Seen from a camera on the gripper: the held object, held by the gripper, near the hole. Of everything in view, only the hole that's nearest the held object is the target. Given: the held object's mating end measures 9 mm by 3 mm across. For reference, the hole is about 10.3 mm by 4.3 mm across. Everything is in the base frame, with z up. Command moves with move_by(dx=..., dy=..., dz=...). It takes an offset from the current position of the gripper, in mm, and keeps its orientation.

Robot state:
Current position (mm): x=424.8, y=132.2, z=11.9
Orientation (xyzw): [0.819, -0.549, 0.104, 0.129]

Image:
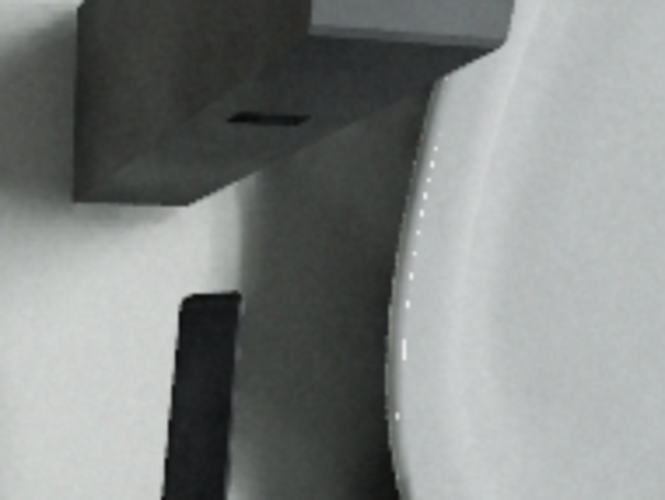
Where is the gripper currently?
x=424.8, y=132.2, z=11.9
